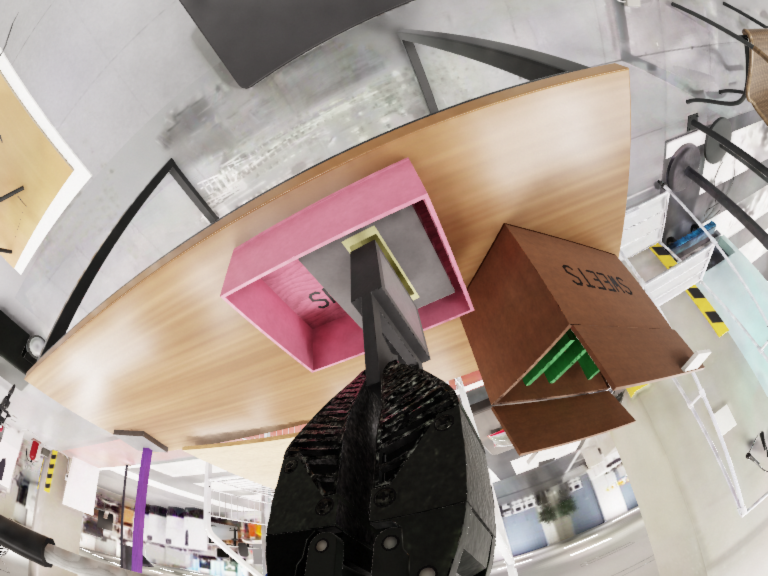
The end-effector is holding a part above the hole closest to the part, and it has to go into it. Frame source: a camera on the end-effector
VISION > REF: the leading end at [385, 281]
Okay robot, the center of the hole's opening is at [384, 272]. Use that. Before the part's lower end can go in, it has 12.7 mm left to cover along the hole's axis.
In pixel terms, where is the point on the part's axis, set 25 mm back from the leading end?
[389, 304]

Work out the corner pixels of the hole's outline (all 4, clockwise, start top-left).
[348, 247], [376, 233], [414, 293], [391, 304]

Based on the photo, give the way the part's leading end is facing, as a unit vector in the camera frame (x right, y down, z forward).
[-0.09, -0.58, 0.81]

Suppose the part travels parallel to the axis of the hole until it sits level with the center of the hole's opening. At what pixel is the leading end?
[383, 269]

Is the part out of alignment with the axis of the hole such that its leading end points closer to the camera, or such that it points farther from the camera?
Farther

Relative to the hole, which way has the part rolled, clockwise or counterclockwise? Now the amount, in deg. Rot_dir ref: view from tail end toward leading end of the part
1° counterclockwise

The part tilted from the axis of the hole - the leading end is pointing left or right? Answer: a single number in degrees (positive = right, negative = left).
1

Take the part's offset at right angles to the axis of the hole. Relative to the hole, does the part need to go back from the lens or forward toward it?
Back from the lens, 3.3 mm.

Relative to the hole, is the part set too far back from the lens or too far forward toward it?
Too far forward toward the lens, 3.3 mm.
